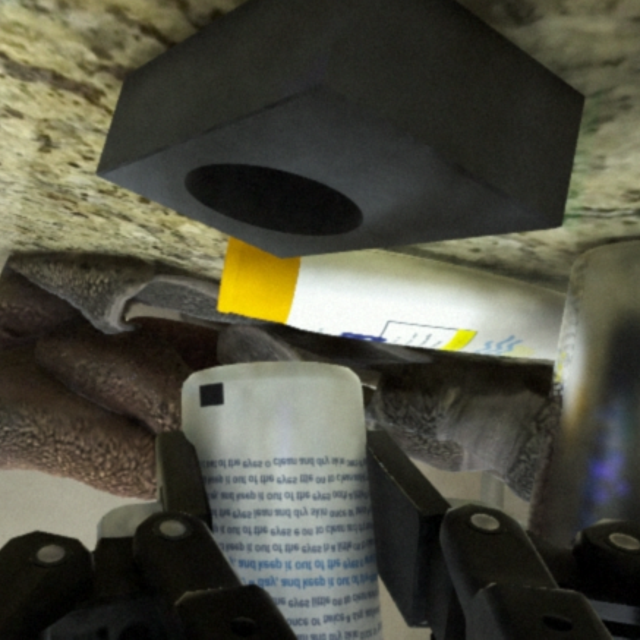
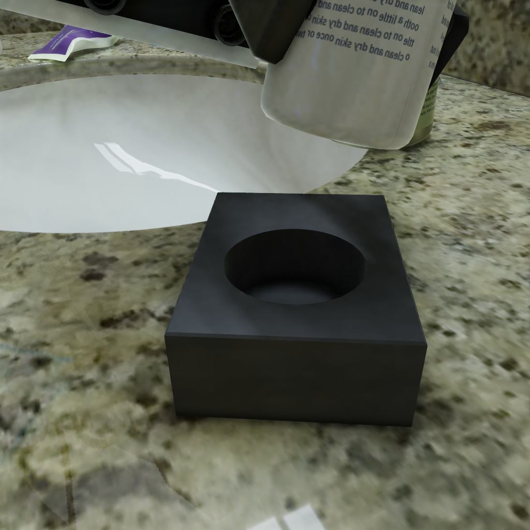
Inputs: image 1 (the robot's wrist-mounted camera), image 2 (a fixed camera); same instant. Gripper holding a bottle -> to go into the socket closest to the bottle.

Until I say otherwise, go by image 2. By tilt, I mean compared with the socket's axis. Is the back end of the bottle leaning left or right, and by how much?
Right, 12°
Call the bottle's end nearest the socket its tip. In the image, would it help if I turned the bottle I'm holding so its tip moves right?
Yes
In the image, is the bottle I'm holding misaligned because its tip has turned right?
No
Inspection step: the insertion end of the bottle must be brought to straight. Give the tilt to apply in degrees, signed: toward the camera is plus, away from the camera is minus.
-11°
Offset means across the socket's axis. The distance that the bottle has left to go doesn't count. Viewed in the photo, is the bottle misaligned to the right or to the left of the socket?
Right
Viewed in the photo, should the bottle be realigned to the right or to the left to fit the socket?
Left
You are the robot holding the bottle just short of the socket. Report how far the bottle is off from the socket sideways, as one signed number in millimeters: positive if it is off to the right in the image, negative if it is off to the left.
+8 mm
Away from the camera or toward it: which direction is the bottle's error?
Away from the camera.
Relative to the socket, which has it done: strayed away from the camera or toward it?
away
